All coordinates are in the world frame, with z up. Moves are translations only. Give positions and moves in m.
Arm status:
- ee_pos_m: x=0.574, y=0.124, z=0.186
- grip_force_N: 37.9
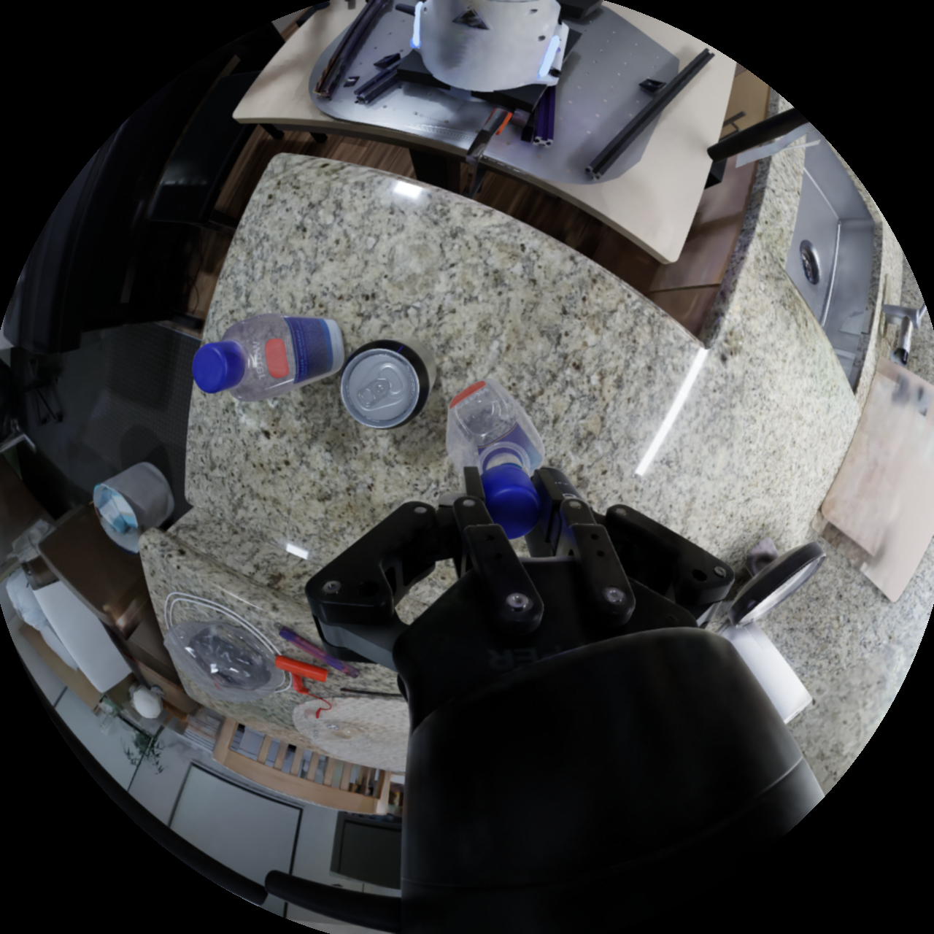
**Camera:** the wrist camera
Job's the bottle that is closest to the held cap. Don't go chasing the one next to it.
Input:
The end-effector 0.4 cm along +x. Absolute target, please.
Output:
x=0.578, y=0.124, z=0.186

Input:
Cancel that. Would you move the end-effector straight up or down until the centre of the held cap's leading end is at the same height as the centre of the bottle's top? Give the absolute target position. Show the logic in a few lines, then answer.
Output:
Now at x=0.574, y=0.124, z=0.186
Move by x=0.000, y=0.000, z=-0.013
x: 0.574 + 0.000 = 0.574
y: 0.124 + 0.000 = 0.124
z: 0.186 - 0.013 = 0.173
Answer: x=0.574, y=0.124, z=0.173
